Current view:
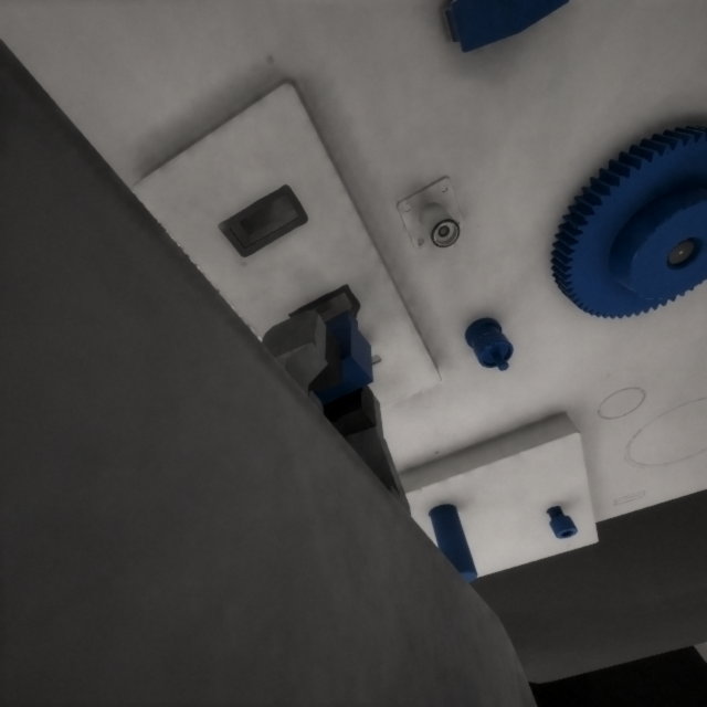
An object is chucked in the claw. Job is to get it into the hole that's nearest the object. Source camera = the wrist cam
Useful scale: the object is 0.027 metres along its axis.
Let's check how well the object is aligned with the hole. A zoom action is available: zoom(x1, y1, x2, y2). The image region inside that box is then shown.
zoom(260, 260, 390, 390)
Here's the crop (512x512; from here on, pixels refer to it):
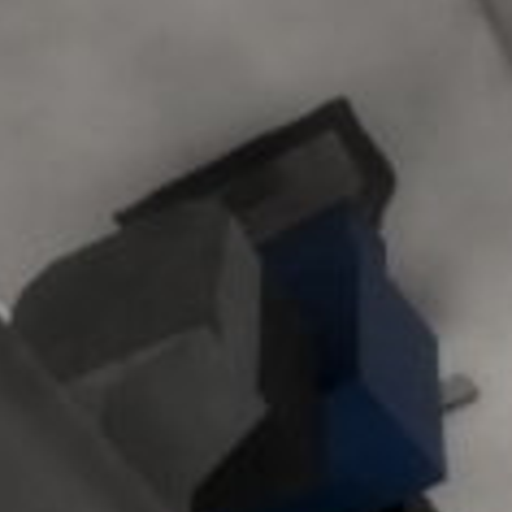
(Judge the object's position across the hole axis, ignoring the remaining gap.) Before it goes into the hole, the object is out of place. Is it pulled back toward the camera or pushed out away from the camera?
Pushed out
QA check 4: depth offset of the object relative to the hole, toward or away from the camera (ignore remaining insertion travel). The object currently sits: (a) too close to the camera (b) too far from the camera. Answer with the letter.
b
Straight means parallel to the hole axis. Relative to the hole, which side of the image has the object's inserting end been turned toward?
Right
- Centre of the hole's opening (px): (267, 216)
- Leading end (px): (292, 270)
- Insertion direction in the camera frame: [-0.10, -0.63, 0.77]
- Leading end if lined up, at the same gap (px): (269, 246)
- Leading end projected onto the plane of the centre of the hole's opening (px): (289, 240)
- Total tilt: 5°
